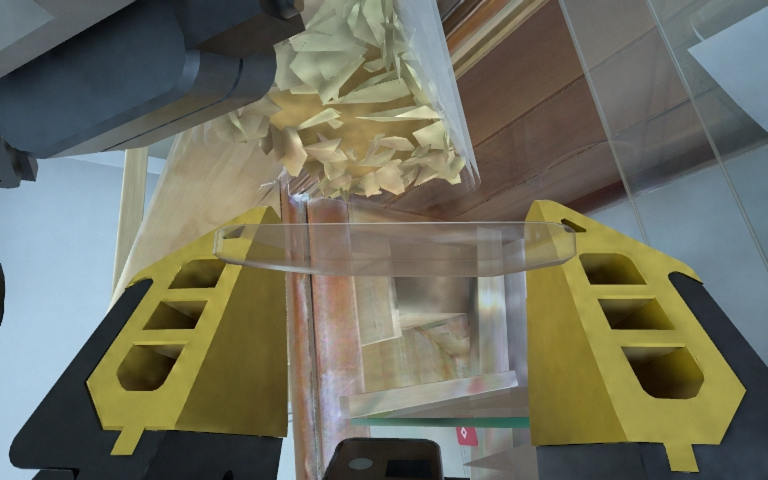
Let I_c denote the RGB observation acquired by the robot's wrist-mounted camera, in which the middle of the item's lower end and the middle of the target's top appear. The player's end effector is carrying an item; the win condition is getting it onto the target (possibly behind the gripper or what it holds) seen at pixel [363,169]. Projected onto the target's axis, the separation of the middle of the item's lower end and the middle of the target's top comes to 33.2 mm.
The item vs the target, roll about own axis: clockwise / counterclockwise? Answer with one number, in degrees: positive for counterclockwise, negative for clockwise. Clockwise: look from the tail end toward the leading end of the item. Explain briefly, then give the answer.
Across its leading end, its midline runs from [286, 249] to [524, 249]
Matched to the target, that would run from [302, 252] to [527, 245]
So it's rolled about 17° clockwise
Answer: -17
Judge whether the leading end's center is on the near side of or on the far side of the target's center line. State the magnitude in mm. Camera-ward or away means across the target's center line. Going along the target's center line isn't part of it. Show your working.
Leading end at [401, 249], target at [363, 169]
Gap along the axis ≈ 33.2 mm
Pushed straight on, it lands at [386, 147]
Its miss has a component of 19.3 px to the near side
Scale that way ≈ 1.61 px/mm
Offset = 19.3 / 1.61 = 12.0 mm
Answer: near side, 12.0 mm
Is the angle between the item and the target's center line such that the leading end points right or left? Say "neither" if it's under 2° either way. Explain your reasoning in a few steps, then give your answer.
Leading end at [401, 249]
10 mm back along its center line: [401, 285]
If it were straight, that would be at [406, 284]
The difference has a component of 5.0 px left
At about 3.65 px/mm, that's 5.0 / 3.65 = 1.4 mm
Its tail end leans asin(1.4 / 10) = 8° that way, so its leading end points right
Answer: right
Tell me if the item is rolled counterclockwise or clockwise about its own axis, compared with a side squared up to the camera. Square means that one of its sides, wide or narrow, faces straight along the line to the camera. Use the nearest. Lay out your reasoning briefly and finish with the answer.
Across its leading end, its midline runs from [286, 249] to [524, 249]
Square to the camera, that would run from [283, 249] to [522, 249]
So it's rolled about 4° counterclockwise
Answer: counterclockwise
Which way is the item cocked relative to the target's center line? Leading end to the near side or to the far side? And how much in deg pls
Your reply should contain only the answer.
near side, 12°
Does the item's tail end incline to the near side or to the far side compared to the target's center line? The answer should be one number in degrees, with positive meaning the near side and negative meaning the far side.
-12
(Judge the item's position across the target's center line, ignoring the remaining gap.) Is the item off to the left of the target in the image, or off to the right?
It's off to the right.
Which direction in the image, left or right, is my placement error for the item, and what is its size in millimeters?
Right, 8.2 mm
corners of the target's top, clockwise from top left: [172, 135], [403, 29], [486, 191], [346, 231]
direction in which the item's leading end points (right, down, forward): [0.01, -0.99, 0.12]
